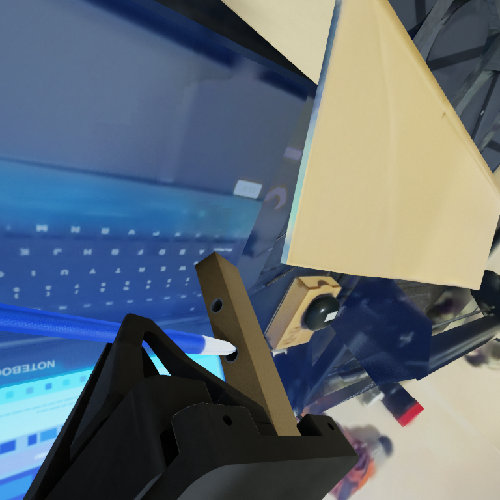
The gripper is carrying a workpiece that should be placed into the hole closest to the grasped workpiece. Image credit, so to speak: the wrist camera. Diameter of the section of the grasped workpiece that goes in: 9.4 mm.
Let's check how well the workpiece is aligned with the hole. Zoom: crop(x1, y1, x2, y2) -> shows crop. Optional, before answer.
crop(180, 290, 280, 390)
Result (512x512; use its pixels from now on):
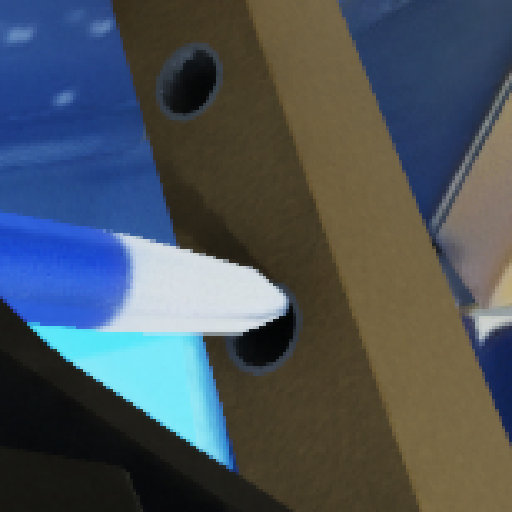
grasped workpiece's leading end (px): [280, 305]
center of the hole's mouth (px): [262, 326]
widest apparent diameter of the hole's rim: 80 px
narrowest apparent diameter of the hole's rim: 61 px
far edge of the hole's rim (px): [233, 316]
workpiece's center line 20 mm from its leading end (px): [182, 291]
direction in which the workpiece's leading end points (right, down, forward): [0.59, 0.33, 0.74]
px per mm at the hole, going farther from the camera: 6.0

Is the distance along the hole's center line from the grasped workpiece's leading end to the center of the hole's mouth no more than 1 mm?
yes
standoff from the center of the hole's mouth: 0.0006 m
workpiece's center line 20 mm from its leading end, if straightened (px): [197, 274]
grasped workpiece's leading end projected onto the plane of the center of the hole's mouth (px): [282, 305]

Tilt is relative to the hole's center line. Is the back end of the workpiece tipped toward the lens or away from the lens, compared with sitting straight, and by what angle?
Away from the lens, 4°

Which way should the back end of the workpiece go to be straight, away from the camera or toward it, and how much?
Toward the camera, 4 degrees.

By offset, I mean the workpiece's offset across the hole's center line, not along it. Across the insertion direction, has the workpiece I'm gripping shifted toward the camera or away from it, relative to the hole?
It has shifted toward the camera.

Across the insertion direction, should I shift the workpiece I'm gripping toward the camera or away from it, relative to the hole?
I should shift it away from the camera.

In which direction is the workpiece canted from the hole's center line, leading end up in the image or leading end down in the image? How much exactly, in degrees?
7 degrees up

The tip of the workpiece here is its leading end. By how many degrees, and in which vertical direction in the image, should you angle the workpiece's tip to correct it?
7° down

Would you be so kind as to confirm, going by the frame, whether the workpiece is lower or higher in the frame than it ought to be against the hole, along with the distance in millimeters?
Higher, 3.5 mm

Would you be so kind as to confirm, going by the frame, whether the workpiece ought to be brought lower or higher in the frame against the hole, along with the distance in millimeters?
Lower, 3.5 mm
